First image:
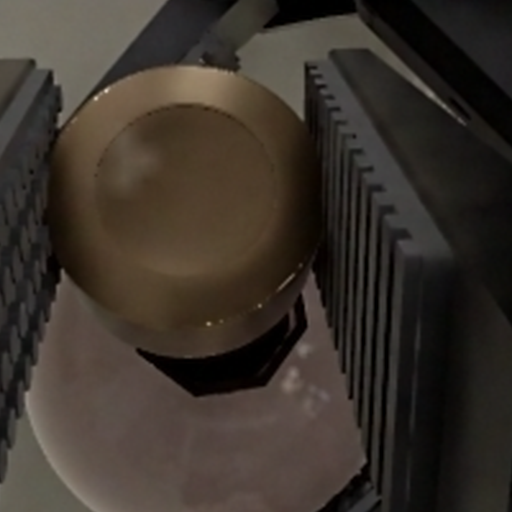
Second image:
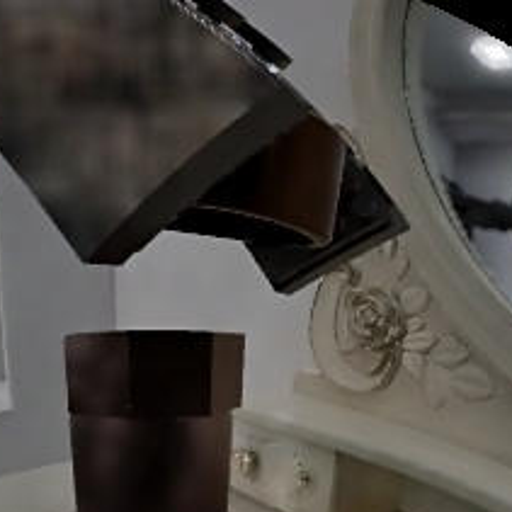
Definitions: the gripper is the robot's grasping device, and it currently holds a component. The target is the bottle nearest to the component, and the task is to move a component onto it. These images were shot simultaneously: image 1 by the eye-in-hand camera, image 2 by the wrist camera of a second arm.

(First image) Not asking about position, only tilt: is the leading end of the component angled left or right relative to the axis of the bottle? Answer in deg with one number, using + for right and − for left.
0

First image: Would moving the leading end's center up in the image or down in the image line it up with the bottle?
Down

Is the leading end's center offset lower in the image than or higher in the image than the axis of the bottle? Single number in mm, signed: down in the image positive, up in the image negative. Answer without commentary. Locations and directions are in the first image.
-7

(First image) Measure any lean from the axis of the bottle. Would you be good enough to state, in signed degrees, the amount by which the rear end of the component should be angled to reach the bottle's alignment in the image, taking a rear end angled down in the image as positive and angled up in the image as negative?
+8°

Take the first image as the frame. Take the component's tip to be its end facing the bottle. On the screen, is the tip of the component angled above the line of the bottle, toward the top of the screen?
No
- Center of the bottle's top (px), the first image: [218, 304]
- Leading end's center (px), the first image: [188, 234]
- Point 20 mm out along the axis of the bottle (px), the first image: [220, 283]
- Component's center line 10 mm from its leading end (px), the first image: [186, 203]
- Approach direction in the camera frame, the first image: [-0.01, 0.22, 0.98]
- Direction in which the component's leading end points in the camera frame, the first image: [0.00, 0.36, 0.93]
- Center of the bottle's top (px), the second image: [150, 330]
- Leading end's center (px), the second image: [209, 224]
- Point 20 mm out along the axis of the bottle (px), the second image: [148, 187]
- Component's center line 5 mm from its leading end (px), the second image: [214, 189]
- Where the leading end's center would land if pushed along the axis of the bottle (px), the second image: [208, 330]
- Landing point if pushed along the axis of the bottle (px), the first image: [191, 254]

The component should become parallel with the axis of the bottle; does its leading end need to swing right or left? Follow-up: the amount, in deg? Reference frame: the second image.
Right, 7°

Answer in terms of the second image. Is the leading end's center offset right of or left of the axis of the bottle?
Right

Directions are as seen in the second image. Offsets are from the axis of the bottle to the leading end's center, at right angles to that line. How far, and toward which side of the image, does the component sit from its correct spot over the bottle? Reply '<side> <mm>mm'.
right 7mm
